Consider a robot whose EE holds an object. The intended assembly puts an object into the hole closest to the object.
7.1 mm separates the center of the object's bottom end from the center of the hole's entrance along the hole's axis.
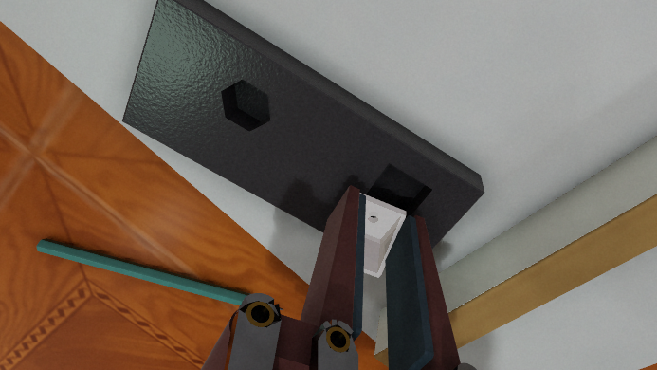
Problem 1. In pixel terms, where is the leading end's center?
x=371, y=217
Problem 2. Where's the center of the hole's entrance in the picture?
x=396, y=195
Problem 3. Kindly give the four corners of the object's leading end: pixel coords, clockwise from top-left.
x=360, y=192, x=406, y=211, x=381, y=239, x=338, y=223
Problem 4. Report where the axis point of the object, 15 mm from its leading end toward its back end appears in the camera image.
x=368, y=246
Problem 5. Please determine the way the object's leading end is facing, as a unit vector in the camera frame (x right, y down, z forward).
[0.07, -0.66, 0.75]
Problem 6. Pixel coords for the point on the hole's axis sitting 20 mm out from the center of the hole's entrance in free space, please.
x=392, y=223
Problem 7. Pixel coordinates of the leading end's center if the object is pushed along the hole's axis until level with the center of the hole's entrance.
x=373, y=207
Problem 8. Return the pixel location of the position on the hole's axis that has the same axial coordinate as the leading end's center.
x=394, y=204
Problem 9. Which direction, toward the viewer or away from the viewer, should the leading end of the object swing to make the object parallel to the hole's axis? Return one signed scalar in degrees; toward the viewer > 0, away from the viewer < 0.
-13
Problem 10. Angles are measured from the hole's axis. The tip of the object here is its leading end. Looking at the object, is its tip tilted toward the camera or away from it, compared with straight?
toward
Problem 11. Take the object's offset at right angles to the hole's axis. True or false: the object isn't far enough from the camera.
False
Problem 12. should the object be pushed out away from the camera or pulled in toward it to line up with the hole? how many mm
pulled in toward the camera, 8.5 mm
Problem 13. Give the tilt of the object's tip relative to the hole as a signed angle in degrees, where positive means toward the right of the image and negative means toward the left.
-4°
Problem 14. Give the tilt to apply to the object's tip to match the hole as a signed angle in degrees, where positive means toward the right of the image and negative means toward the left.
+4°
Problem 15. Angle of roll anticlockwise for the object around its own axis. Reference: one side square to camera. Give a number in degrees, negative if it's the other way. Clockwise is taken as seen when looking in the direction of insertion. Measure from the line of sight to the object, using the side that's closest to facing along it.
-22
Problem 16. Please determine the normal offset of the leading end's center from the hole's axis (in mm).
12.0 mm
